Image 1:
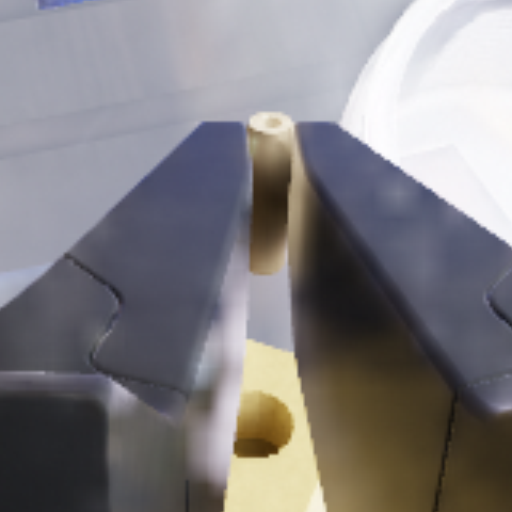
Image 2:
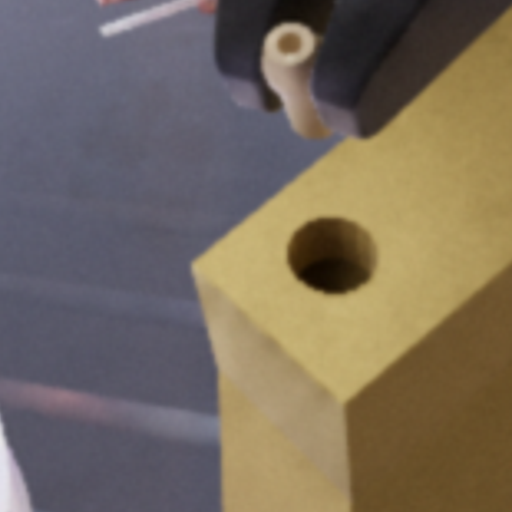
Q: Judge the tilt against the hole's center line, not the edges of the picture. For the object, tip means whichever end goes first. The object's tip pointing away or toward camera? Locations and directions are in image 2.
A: away

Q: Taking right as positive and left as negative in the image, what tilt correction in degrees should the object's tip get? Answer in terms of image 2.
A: -6°
